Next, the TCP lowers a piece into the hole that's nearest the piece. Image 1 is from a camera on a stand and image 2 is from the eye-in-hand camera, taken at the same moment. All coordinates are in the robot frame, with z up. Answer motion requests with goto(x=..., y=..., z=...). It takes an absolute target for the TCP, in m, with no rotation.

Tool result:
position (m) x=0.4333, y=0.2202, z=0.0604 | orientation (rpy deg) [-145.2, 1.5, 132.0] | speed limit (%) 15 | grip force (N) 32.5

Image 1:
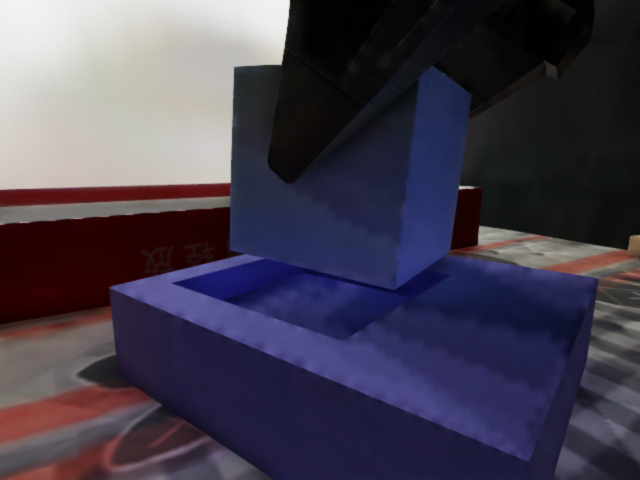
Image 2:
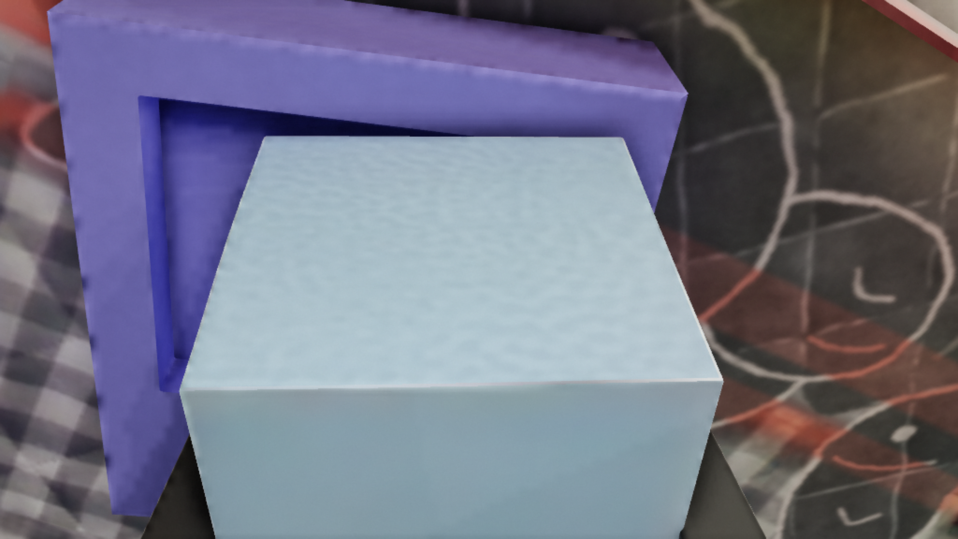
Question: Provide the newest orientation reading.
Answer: [-145.2, 1.5, 132.0]
